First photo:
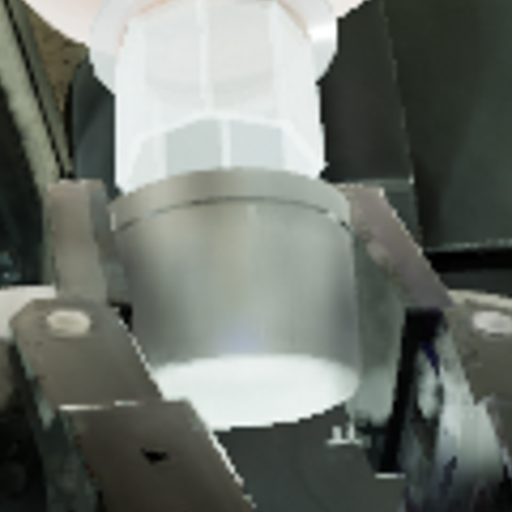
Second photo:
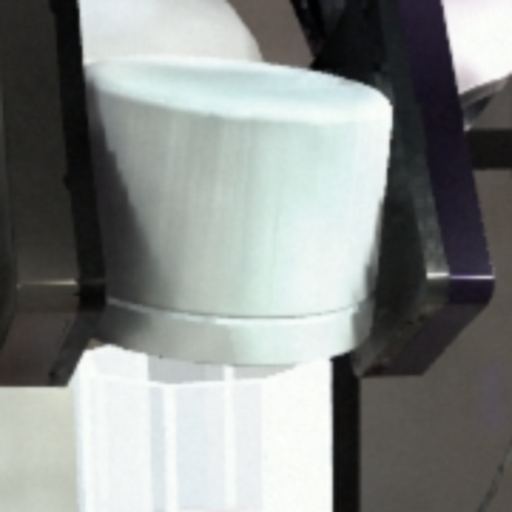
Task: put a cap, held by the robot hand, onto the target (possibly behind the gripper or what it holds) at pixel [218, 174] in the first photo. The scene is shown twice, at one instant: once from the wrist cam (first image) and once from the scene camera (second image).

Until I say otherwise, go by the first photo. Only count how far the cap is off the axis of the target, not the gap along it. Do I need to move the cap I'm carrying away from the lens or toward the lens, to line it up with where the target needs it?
I need to move it toward the lens.
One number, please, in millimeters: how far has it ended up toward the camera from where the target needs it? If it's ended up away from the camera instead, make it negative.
-2.8 mm
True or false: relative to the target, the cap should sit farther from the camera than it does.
False
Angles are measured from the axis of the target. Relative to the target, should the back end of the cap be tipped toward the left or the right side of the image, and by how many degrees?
Toward the left side, 2 degrees
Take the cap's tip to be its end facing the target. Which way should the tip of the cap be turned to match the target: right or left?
Right
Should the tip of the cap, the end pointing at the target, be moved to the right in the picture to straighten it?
Yes
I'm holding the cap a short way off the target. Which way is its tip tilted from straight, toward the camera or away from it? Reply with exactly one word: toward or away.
toward
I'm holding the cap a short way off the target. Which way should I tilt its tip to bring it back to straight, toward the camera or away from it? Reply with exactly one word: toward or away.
away
